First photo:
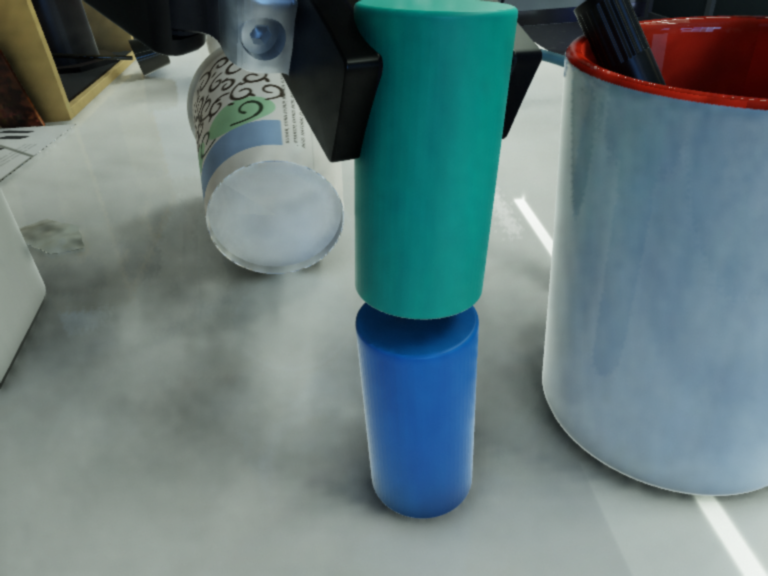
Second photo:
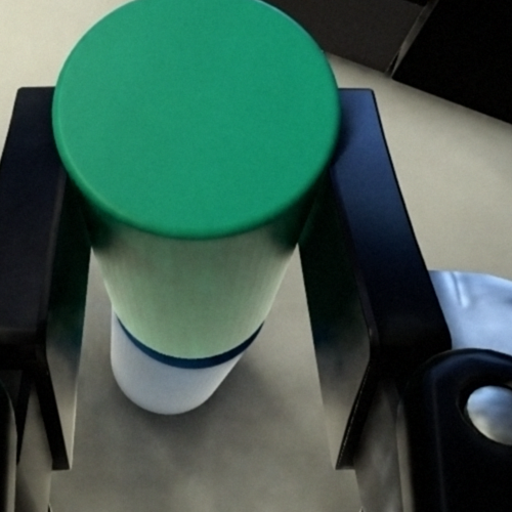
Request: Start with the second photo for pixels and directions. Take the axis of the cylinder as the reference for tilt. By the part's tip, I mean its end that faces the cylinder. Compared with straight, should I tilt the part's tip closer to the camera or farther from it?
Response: Closer to the camera.
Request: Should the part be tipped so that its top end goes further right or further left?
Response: right
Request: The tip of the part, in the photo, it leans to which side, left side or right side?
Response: right
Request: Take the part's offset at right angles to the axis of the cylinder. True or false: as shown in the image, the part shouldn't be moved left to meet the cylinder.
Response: True
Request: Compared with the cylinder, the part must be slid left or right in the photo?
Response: Right
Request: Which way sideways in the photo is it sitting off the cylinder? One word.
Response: left
